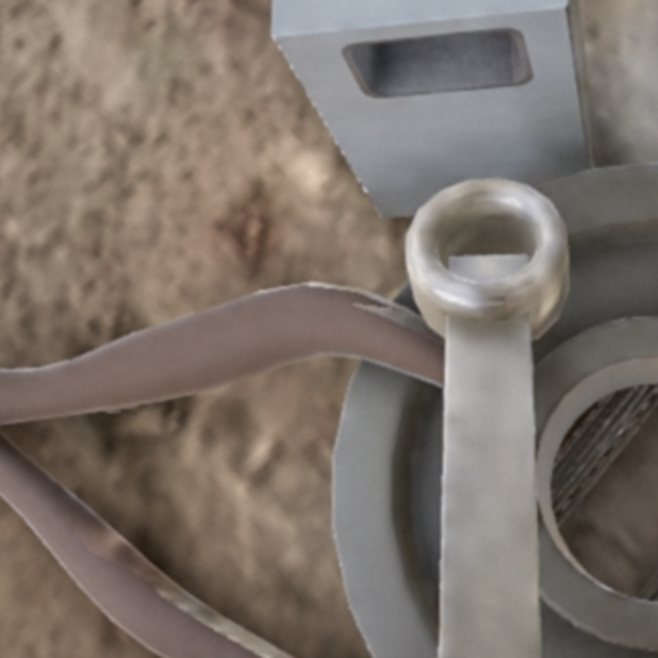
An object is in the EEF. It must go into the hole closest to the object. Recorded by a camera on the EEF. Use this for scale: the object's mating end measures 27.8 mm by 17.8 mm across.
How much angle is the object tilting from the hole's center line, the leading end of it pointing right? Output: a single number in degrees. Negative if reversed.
+0.6
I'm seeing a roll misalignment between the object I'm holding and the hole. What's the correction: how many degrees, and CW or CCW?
5.0° CCW
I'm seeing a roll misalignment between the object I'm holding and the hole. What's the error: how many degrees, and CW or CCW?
5.0° CW
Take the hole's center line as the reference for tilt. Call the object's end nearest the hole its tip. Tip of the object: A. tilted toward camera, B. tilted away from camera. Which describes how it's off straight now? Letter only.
B
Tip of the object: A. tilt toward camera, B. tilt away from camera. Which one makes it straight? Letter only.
A
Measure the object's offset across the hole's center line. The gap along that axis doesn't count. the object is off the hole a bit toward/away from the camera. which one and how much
away, 7.2 mm
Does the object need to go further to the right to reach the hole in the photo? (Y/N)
N
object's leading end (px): (487,201)
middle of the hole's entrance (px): (439,65)
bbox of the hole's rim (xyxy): [346, 29, 526, 96]
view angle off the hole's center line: 61.5°
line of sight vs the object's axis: 51.3°
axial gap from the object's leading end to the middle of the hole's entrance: 24.4 mm
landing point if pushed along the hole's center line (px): (483,82)
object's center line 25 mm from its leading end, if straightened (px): (491,335)
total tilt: 16.7°
